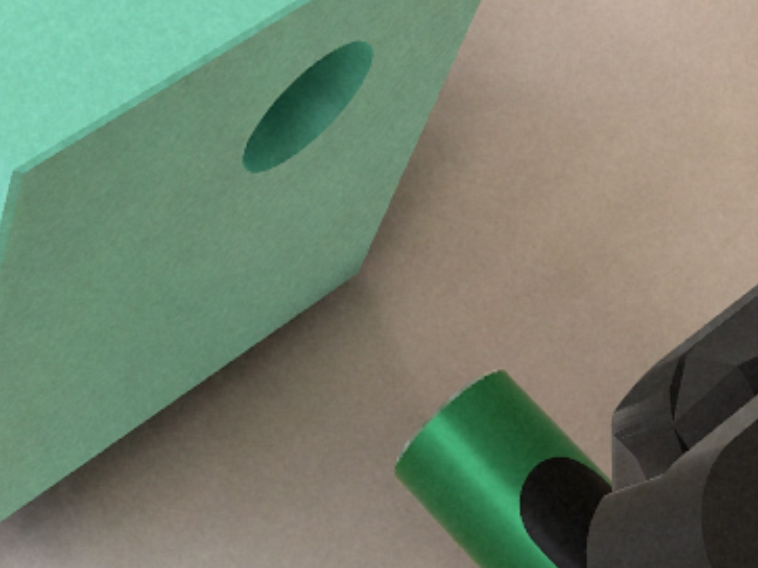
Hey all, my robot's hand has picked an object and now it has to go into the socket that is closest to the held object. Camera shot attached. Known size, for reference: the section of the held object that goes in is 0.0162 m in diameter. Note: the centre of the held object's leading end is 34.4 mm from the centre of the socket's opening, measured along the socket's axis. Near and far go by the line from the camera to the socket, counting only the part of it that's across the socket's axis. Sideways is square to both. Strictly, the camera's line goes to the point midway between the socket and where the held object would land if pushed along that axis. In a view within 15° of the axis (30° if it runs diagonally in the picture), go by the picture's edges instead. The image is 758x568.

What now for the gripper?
Shift the object 13.1 mm right and 1.3 mm toward the camera. Then slide it straight in.
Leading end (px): (445, 419)
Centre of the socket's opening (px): (308, 107)
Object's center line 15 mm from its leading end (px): (546, 526)
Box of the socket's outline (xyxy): [242, 41, 373, 172]
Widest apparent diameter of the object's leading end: 153 px
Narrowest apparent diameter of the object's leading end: 33 px
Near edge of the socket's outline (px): (289, 85)
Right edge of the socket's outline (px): (371, 44)
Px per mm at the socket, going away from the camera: 2.9
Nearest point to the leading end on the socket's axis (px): (533, 329)
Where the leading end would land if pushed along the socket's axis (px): (226, 194)
